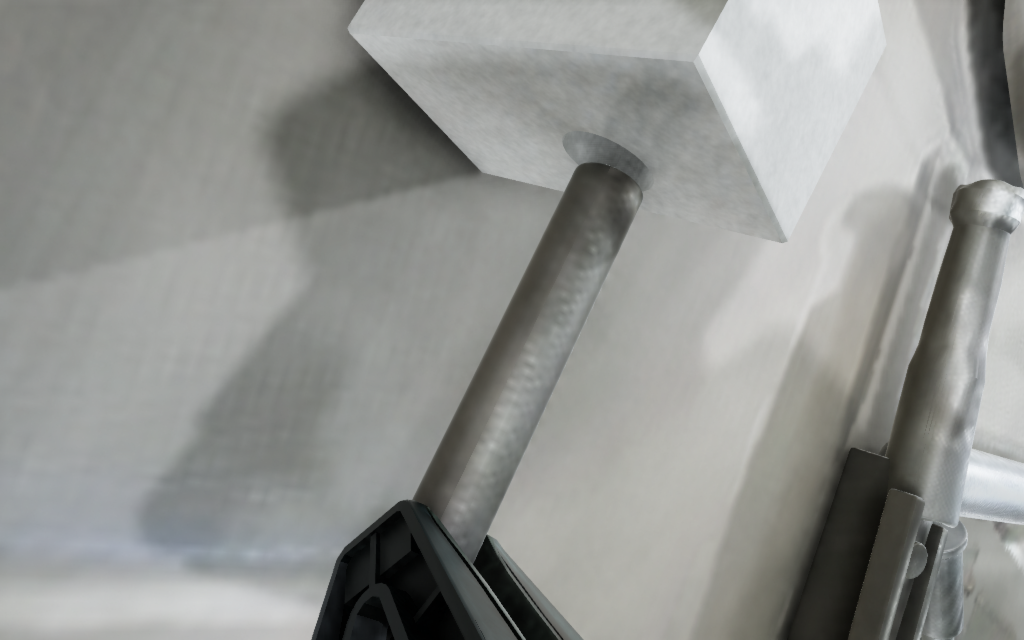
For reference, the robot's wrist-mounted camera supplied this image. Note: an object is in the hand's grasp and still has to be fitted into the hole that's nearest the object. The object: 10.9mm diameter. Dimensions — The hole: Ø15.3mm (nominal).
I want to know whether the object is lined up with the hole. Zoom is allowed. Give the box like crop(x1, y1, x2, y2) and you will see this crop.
crop(370, 0, 790, 420)
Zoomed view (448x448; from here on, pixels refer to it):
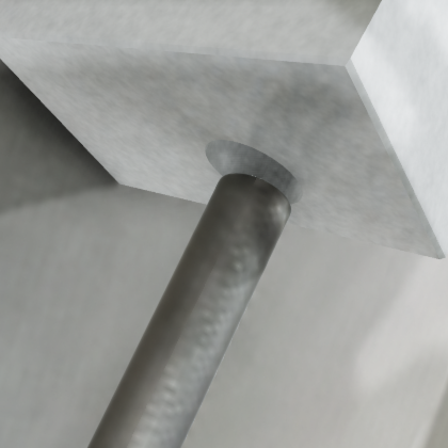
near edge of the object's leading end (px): (265, 177)
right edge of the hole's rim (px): (301, 199)
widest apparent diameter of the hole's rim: 109 px
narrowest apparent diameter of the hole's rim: 43 px
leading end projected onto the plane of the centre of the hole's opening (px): (266, 174)
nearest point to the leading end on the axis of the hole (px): (242, 191)
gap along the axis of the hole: 3.1 mm
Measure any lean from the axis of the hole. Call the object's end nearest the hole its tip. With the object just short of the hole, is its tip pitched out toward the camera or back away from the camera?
Back away from the camera
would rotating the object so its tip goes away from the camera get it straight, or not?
no
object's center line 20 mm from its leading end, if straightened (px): (188, 317)
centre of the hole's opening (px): (253, 173)
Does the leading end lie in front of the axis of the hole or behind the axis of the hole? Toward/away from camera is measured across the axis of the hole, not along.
in front
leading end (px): (256, 193)
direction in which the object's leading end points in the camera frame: [0.43, -0.88, 0.22]
